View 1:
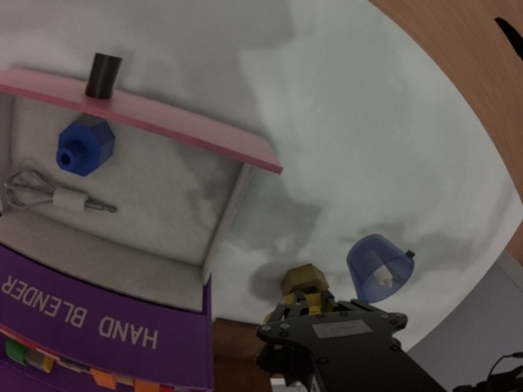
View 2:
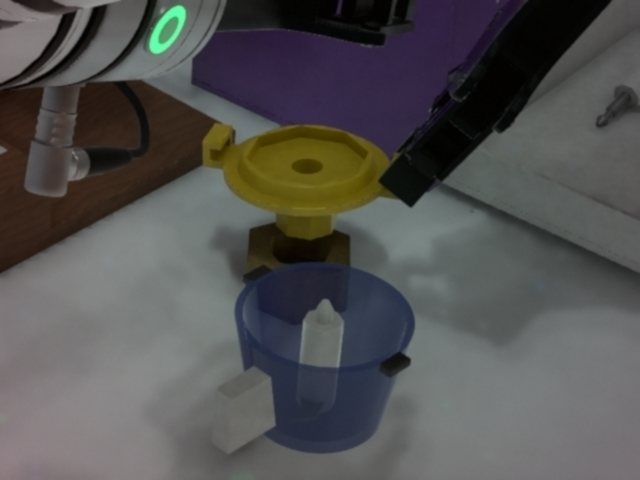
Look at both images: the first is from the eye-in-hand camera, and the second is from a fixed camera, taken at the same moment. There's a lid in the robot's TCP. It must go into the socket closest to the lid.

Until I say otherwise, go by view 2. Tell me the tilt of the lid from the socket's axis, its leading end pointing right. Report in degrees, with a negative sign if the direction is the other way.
4
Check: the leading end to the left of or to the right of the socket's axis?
right
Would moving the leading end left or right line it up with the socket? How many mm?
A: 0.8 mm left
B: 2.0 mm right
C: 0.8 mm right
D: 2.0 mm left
D
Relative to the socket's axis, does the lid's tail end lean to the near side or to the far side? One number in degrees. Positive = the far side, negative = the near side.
4
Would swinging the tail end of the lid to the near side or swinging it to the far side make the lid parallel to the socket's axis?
near side
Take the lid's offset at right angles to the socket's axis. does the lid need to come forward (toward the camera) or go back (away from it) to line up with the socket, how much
forward, 13.8 mm
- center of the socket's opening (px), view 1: (307, 294)
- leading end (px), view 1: (294, 299)
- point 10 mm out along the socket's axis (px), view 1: (310, 301)
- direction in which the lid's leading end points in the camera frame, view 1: [-0.10, -0.54, 0.84]
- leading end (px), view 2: (306, 224)
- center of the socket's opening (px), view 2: (299, 248)
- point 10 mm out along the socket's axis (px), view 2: (301, 228)
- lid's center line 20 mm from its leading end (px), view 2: (307, 182)
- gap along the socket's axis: 2.9 mm
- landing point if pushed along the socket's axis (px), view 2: (305, 229)
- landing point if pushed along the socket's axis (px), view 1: (294, 296)
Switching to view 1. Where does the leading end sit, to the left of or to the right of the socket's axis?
left
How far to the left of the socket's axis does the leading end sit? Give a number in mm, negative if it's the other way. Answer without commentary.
13.4
